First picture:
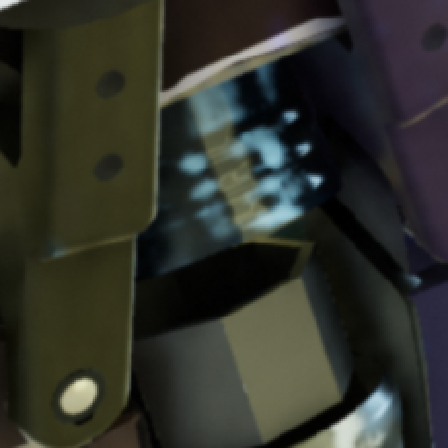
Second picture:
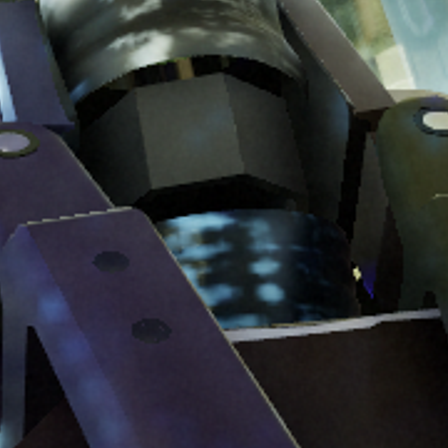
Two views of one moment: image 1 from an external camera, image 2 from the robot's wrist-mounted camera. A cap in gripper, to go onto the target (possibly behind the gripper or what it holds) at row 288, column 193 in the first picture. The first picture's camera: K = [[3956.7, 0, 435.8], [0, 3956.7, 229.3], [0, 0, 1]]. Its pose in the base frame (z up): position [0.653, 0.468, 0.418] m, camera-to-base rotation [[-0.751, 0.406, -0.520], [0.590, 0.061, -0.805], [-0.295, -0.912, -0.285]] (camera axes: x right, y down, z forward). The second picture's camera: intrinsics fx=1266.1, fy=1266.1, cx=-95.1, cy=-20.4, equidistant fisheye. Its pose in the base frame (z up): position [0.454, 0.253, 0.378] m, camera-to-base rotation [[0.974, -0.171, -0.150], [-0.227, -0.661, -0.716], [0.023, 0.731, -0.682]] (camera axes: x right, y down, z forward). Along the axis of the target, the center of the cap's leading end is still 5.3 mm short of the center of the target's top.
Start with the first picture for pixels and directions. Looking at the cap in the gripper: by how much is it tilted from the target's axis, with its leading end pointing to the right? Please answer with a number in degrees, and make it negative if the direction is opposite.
3
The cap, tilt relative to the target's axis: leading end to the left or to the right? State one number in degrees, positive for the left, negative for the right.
-3
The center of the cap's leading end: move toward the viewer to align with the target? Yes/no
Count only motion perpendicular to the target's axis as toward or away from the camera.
no
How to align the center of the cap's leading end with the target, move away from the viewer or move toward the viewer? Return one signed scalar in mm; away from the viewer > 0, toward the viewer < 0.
2.8
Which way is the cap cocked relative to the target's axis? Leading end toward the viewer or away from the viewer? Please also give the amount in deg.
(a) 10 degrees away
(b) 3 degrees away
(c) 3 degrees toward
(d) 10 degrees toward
d
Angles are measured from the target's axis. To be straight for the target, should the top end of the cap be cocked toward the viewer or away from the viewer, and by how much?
Toward the viewer, 10°
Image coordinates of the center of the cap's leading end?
(196, 242)
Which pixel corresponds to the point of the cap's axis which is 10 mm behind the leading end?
(161, 152)
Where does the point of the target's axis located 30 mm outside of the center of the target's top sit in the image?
(100, 20)
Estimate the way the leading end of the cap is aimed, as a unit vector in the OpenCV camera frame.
[0.36, 0.93, 0.12]
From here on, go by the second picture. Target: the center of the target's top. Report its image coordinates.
(202, 239)
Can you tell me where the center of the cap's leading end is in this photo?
(206, 264)
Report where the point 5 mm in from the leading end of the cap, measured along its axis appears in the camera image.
(212, 306)
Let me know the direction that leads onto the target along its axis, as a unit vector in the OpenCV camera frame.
[-0.02, -0.73, 0.68]
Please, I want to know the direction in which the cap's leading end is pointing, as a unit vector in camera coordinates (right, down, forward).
[-0.02, -0.84, 0.55]
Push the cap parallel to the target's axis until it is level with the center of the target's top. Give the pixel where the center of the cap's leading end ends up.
(199, 224)
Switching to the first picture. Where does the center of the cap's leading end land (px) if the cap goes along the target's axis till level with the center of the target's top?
(213, 289)
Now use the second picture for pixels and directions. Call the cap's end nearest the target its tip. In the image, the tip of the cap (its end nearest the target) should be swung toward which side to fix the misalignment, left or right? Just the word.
left
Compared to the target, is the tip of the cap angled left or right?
Right.
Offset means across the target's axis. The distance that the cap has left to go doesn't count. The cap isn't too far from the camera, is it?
No, it isn't.
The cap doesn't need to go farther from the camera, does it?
Yes, it does.
